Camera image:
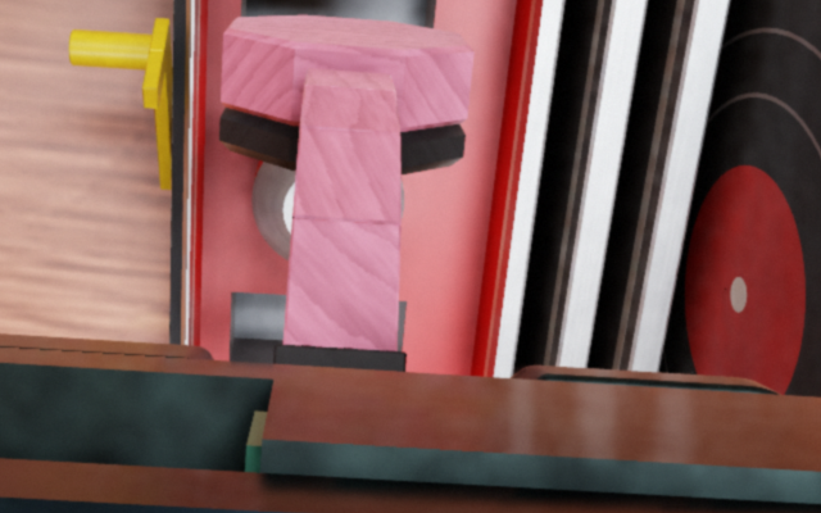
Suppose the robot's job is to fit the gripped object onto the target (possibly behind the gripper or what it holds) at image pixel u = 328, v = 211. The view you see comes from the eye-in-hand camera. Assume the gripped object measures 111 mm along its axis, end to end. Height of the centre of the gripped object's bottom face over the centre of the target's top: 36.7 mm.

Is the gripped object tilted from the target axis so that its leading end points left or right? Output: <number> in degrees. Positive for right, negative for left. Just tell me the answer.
1
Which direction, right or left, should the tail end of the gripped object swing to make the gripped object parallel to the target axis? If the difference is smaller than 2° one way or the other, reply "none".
none
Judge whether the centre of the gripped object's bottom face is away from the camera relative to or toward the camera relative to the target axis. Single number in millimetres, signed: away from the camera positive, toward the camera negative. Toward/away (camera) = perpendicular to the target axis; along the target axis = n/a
-0.1
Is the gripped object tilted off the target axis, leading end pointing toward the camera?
No
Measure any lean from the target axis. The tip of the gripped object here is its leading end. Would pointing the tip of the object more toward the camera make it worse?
No
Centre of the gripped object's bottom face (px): (330, 272)
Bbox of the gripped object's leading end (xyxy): [267, 13, 400, 499]
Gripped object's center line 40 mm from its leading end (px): (329, 343)
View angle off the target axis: 21°
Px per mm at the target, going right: 4.1
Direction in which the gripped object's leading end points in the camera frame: [-0.02, -0.29, 0.96]
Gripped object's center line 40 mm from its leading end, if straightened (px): (331, 361)
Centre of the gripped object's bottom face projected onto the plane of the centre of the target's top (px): (329, 211)
